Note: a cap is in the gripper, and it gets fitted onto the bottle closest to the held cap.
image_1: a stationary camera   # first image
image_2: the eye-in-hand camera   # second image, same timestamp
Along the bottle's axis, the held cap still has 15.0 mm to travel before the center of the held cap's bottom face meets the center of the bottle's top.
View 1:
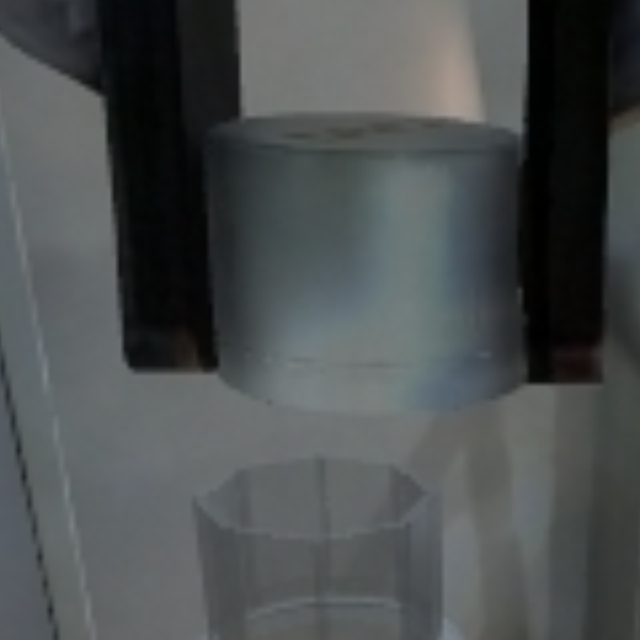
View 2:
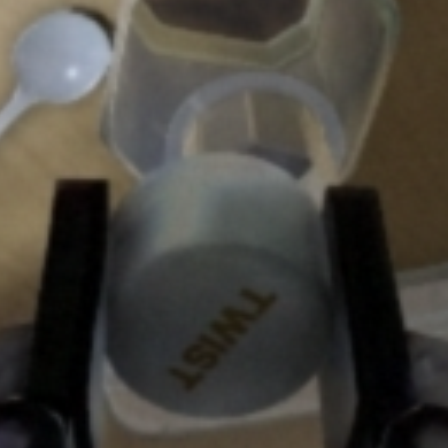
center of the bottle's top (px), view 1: [318, 493]
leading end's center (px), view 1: [380, 364]
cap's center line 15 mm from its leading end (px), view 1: [373, 207]
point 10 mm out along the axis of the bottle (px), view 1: [312, 402]
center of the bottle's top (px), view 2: [260, 210]
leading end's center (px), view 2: [215, 248]
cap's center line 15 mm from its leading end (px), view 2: [216, 308]
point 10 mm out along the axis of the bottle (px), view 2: [264, 244]
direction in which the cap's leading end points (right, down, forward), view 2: [0.06, -0.30, 0.95]
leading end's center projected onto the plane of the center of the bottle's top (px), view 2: [213, 196]
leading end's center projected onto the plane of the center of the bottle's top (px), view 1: [385, 503]
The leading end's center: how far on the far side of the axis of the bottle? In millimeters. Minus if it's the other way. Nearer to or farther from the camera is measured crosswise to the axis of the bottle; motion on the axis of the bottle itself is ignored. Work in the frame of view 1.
-3.6
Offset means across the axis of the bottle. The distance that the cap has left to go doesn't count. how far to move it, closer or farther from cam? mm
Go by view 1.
farther, 3.6 mm
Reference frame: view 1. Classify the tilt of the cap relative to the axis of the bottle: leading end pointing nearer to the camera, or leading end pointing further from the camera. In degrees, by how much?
1° further
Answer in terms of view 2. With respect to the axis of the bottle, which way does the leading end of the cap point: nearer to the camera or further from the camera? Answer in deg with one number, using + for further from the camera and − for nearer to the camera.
1
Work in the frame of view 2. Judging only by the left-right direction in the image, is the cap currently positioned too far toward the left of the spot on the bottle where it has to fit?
Yes
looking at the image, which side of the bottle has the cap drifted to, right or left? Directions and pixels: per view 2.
left
